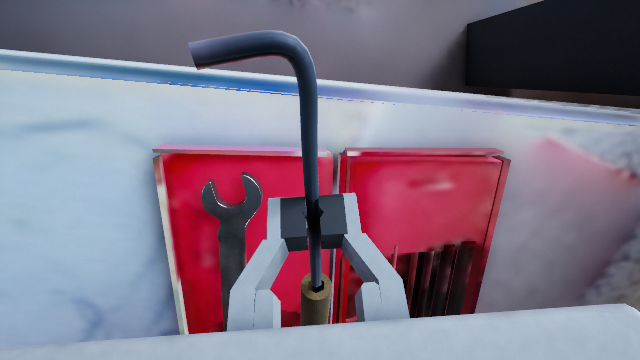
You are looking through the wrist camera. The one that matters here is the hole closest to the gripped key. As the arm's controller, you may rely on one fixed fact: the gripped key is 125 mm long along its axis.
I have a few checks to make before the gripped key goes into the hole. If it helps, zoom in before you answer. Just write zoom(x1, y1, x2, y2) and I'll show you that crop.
zoom(260, 230, 360, 330)
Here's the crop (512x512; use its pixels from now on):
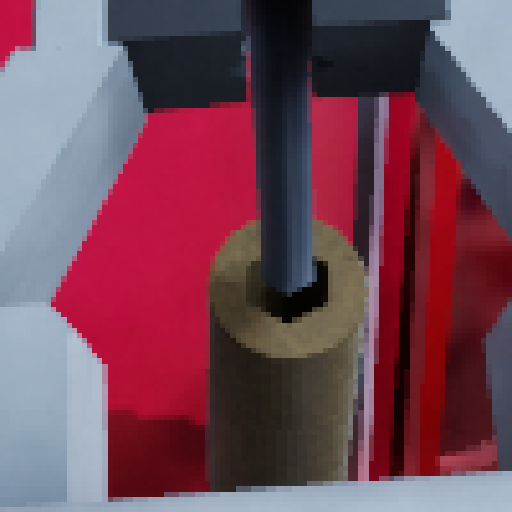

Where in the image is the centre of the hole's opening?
(288, 283)

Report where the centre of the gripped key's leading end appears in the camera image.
(288, 267)

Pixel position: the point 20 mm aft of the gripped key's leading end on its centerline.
(281, 157)

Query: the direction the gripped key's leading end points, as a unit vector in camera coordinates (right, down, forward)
[0.02, 0.75, 0.66]

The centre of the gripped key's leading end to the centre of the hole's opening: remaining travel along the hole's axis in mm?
6.1 mm

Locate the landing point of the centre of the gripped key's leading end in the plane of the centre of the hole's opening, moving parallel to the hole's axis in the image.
(286, 299)

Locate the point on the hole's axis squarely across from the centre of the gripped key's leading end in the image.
(290, 251)

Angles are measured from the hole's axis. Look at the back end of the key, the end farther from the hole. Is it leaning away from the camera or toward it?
Toward it

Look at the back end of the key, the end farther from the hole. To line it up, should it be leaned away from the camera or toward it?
Away

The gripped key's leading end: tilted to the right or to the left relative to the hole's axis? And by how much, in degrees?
Right, 3 deg

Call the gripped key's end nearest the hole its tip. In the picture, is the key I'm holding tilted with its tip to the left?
No

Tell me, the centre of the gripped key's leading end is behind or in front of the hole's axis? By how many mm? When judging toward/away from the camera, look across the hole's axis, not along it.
In front, 1.9 mm

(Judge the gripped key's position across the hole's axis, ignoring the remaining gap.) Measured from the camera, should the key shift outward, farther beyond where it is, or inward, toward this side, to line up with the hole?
Outward
